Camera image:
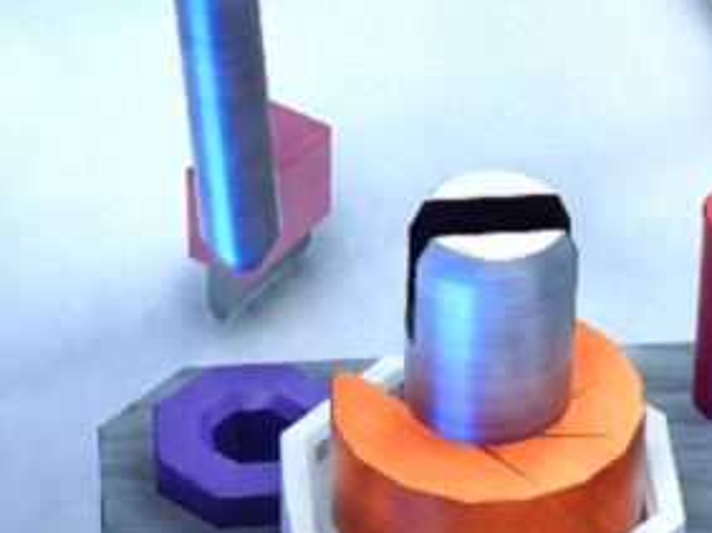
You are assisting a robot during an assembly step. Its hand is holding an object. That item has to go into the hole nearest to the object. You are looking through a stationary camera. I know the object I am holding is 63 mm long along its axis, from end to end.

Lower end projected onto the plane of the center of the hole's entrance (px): [249, 444]
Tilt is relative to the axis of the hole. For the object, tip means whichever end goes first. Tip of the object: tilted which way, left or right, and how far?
4° to the right
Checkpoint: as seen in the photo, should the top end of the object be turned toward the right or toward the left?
right
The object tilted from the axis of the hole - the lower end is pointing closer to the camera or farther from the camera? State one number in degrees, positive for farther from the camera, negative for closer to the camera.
+1
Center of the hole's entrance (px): [254, 427]
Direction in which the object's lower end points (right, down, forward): [0.02, 0.79, 0.61]
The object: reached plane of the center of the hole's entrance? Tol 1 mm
No
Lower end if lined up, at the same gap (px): [250, 242]
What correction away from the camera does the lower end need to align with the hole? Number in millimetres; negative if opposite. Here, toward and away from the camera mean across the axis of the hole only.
+2.4
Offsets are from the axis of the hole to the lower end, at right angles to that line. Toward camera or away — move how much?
2.4 mm away from the camera.
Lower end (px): [244, 259]
